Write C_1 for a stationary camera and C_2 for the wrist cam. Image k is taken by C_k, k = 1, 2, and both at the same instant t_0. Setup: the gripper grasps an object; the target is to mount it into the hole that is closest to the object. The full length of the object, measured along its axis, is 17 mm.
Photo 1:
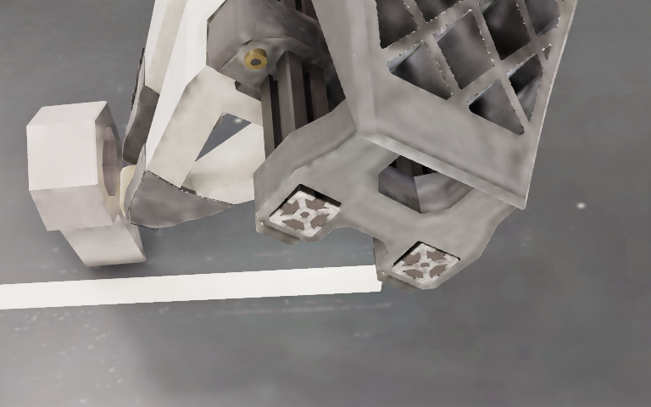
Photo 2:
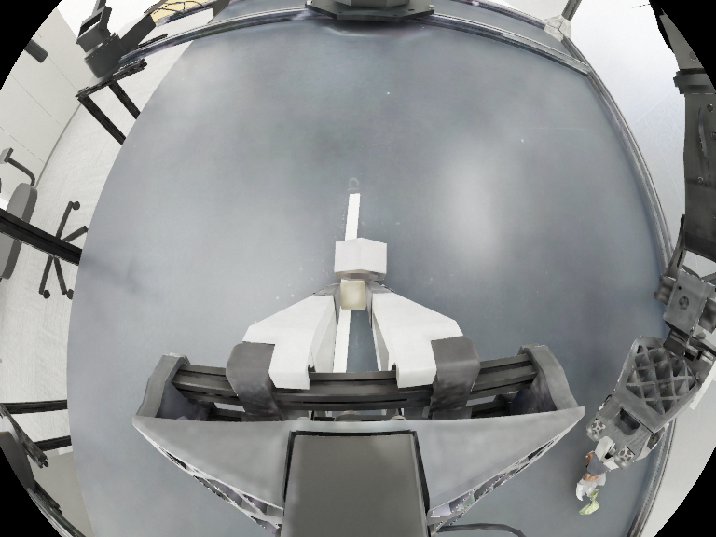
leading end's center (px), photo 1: [121, 193]
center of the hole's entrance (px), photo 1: [110, 162]
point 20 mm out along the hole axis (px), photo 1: [185, 155]
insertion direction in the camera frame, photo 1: [-0.99, 0.09, 0.08]
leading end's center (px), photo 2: [353, 281]
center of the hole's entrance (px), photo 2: [360, 276]
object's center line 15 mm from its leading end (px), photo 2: [353, 306]
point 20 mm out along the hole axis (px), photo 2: [358, 310]
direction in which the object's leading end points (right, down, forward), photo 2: [-0.03, -0.97, 0.25]
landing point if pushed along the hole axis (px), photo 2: [353, 278]
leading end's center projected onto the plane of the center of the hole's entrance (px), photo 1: [115, 193]
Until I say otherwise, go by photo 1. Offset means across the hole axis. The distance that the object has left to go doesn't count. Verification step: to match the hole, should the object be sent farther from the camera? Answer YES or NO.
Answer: NO
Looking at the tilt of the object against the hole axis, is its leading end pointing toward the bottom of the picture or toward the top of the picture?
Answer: down
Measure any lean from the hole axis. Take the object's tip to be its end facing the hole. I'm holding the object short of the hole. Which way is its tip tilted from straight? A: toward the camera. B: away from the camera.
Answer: A
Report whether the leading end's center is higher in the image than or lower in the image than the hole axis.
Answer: lower
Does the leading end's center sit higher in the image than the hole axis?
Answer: no
